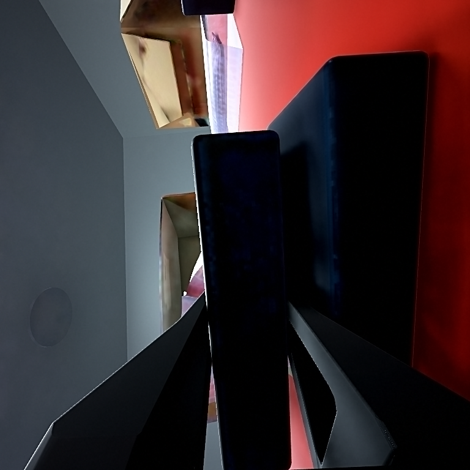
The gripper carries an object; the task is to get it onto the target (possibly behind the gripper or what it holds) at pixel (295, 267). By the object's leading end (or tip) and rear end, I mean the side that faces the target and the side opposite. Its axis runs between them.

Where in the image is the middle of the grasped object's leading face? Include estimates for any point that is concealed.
(272, 289)
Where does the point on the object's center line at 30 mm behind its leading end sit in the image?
(221, 292)
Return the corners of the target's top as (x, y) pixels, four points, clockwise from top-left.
(326, 57), (338, 462), (283, 348), (264, 127)
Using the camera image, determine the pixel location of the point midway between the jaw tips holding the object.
(245, 295)
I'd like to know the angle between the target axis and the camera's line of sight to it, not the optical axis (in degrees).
71 deg
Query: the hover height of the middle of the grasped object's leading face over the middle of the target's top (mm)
9.9 mm
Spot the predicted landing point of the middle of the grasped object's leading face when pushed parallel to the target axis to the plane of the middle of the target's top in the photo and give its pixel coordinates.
(288, 286)
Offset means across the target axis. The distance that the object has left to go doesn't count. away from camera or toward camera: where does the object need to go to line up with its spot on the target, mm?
toward camera, 18.2 mm
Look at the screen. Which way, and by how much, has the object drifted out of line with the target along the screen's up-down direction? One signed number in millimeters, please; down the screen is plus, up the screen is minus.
+9.0 mm
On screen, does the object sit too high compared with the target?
No
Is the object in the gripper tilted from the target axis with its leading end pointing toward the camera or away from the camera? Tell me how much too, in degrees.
Toward, 4 deg
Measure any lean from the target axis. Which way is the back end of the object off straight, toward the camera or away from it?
Away from the camera, by 4°.
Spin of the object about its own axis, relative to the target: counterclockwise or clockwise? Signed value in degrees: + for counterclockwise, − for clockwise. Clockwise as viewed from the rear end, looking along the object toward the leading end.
3
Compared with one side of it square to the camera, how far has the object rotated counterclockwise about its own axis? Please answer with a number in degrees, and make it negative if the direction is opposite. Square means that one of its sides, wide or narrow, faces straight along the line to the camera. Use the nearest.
-23
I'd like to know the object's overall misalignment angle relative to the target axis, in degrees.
7 deg
